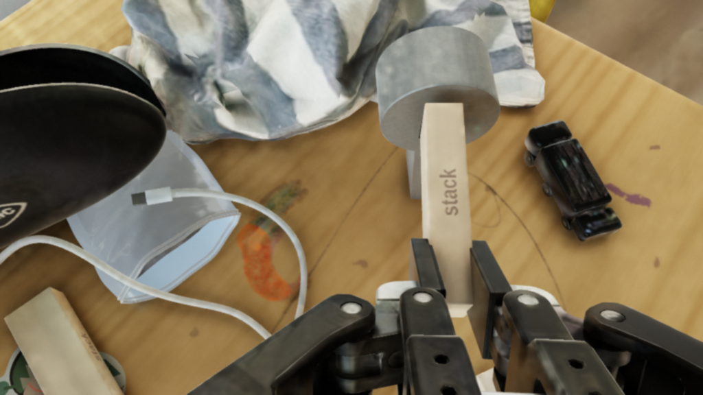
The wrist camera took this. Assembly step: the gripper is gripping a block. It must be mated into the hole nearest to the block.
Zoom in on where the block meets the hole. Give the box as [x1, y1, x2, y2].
[250, 0, 610, 360]
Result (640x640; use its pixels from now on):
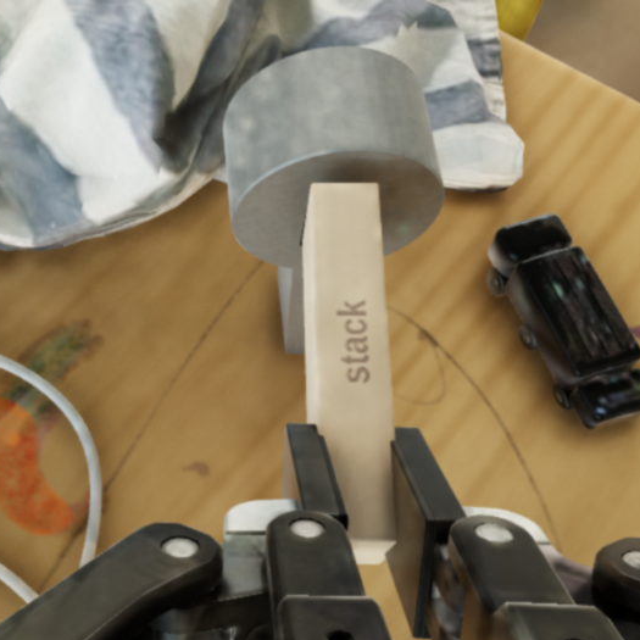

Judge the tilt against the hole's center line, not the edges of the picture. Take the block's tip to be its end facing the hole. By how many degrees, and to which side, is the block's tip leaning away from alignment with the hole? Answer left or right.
5 degrees, right

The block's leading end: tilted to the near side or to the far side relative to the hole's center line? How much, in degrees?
1 degree to the near side

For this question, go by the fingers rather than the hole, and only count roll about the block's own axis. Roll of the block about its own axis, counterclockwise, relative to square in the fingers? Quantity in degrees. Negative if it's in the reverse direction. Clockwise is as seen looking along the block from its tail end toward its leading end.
2

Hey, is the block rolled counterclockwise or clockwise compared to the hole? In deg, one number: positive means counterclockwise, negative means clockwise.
2

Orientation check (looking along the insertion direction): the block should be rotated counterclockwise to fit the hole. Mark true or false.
False

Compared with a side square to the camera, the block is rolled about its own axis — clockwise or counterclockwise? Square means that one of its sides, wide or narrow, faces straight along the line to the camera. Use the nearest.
Clockwise

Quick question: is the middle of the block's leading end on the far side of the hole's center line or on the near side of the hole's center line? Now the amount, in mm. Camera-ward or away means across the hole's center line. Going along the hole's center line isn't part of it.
12 mm to the near side

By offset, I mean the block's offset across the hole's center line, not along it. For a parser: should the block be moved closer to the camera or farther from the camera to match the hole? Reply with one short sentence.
It should be moved farther from the camera.

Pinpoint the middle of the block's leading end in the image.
(338, 212)

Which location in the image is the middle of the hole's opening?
(336, 216)

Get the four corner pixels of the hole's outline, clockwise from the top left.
(311, 186), (377, 183), (359, 243), (299, 246)

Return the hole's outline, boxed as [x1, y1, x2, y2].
[299, 183, 377, 246]

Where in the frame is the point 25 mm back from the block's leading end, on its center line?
(342, 313)

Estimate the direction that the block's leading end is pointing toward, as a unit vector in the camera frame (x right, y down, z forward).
[0.03, -0.92, 0.39]

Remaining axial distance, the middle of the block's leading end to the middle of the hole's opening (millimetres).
7 mm

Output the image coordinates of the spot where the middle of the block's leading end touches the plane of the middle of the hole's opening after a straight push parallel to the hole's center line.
(334, 187)

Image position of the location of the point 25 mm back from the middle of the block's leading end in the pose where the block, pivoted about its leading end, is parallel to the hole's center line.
(352, 310)
